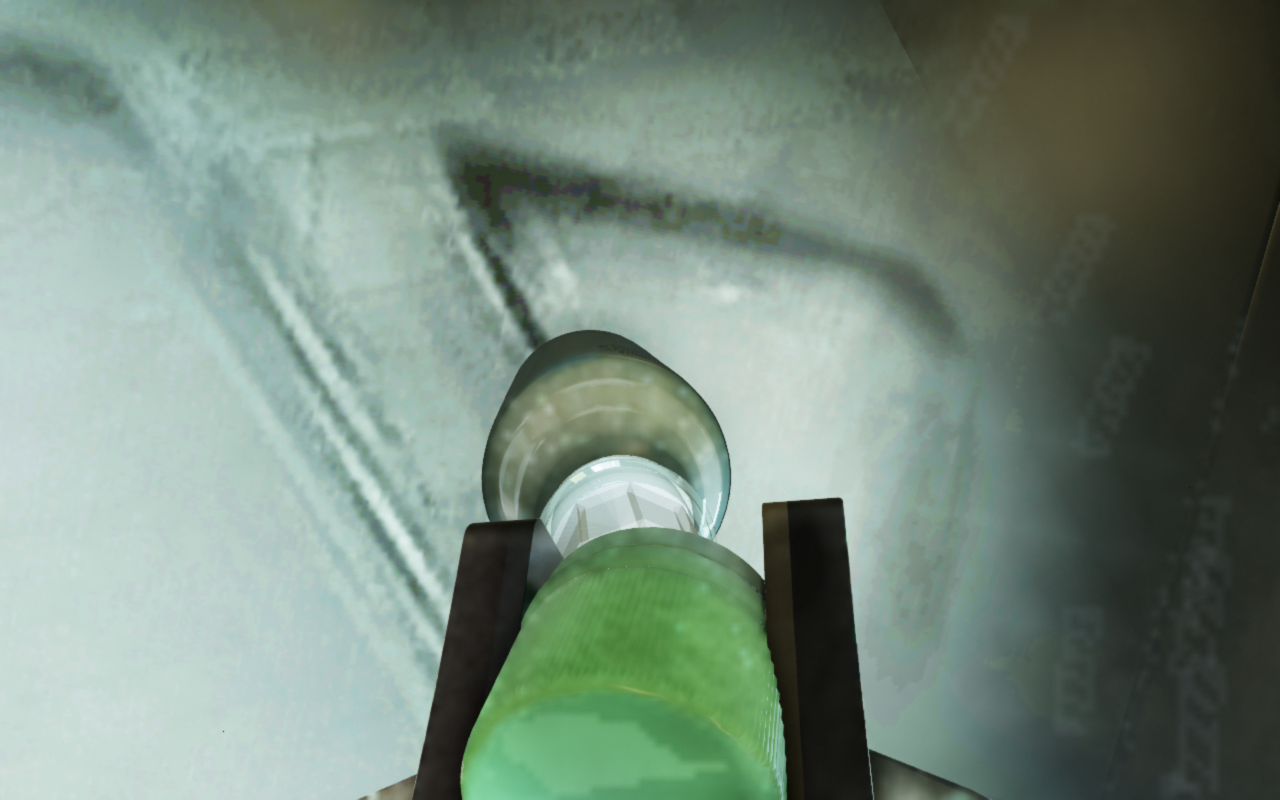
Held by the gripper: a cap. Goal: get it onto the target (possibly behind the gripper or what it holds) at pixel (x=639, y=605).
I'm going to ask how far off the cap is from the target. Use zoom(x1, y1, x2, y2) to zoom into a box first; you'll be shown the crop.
zoom(400, 310, 890, 800)
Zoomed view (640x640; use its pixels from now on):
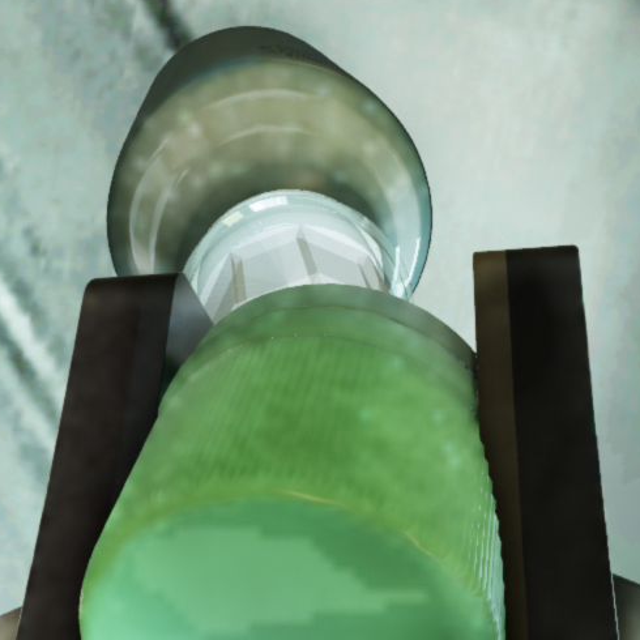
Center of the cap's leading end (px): (340, 429)
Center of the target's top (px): (312, 385)
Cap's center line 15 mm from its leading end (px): (305, 569)
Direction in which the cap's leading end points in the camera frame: [0.17, -0.35, 0.92]

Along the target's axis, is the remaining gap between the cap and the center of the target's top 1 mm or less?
No
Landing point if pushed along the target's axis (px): (317, 352)
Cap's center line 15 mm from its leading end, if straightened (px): (369, 523)

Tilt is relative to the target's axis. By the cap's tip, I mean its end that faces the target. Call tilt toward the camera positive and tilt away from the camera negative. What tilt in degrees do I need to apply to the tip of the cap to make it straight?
-9°

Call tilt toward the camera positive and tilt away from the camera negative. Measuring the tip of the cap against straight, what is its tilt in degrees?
+9°

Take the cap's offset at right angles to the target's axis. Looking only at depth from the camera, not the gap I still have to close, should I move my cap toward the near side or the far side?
Toward the far side.

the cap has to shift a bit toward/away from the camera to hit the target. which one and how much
away, 2.9 mm

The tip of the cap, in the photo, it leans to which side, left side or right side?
right

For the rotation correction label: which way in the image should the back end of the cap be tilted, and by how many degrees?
Right, 18°
